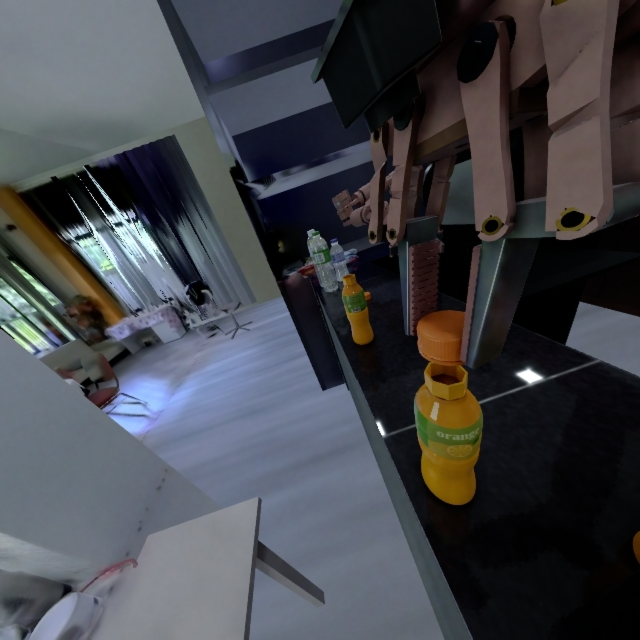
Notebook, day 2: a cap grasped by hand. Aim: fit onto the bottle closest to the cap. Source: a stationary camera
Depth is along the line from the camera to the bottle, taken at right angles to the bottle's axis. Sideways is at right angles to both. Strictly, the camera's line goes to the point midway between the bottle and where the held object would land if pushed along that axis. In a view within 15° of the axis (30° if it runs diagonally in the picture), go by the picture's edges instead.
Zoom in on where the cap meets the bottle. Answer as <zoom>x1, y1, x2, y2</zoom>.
<zoom>370, 270, 520, 420</zoom>
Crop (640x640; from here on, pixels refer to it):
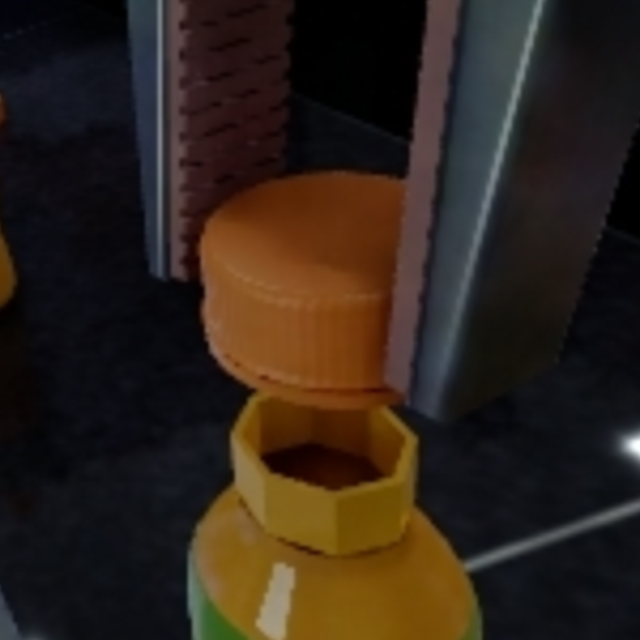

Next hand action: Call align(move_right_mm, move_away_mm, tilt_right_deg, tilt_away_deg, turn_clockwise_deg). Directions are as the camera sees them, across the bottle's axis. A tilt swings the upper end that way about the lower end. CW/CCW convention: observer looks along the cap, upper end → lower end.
align(-1.4, 10.2, 2, 3, 0)

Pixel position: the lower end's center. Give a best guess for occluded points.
[330, 326]

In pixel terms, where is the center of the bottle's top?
[320, 436]

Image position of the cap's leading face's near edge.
[331, 409]

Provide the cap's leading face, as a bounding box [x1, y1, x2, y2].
[205, 258, 473, 409]

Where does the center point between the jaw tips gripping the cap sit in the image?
[325, 299]

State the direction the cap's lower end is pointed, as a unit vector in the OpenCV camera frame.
[0.35, 0.82, 0.46]

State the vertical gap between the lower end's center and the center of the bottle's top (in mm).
32.1 mm

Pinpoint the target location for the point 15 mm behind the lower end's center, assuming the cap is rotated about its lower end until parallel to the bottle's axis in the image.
[329, 239]

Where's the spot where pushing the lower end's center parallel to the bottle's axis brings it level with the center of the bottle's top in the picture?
[331, 483]

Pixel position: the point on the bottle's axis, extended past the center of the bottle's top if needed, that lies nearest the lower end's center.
[318, 283]
